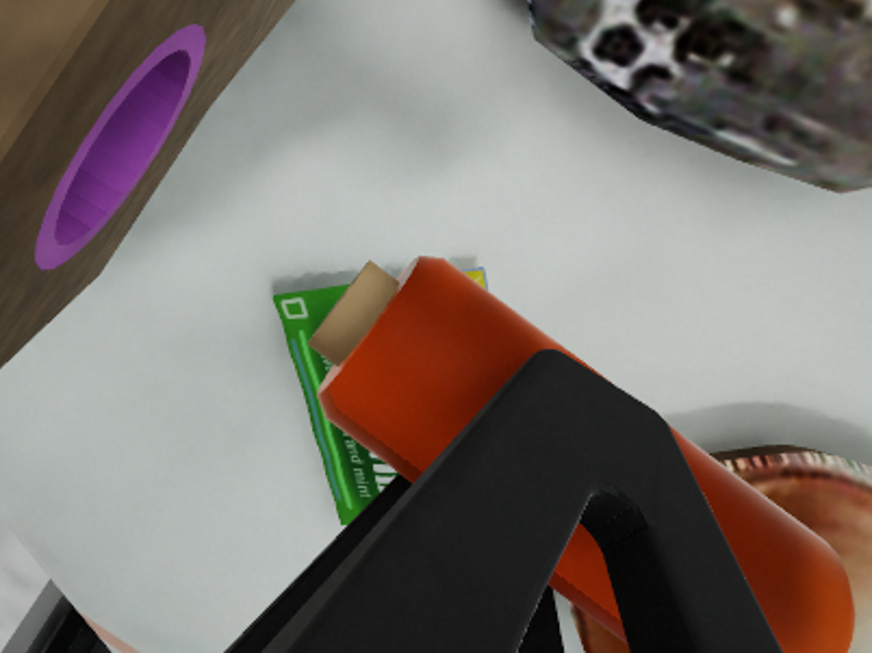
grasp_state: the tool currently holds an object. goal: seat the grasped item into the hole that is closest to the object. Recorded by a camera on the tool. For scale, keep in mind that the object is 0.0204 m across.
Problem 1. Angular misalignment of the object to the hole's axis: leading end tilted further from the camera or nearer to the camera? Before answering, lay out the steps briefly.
Leading end at (338, 301)
50 mm back along its center line: (726, 591)
If it were straight, that would be at (723, 545)
The difference has a component of 28.3 px nearer to the camera
At about 6.7 px/mm, that's 28.3 / 6.7 = 4.2 mm
Its tail end leans asin(4.2 / 50) = 5° that way, so its leading end points further from the camera
Answer: further
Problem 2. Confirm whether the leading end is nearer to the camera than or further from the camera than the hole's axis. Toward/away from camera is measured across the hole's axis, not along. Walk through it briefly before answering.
Leading end at (338, 301), hole at (126, 149)
Gap along the axis ≈ 26.3 mm
Pushed straight in, it lands at (122, 165)
Its miss has a component of 5.6 px further from the camera
Scale that way ≈ 2.27 px/mm
Offset = 5.6 / 2.27 = 2.5 mm
Answer: further
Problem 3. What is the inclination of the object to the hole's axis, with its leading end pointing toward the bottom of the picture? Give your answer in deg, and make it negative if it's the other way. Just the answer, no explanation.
-4
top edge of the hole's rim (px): (189, 54)
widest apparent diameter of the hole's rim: 233 px
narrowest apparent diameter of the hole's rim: 55 px
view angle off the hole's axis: 77 degrees
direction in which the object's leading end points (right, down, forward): [-0.80, -0.60, 0.02]
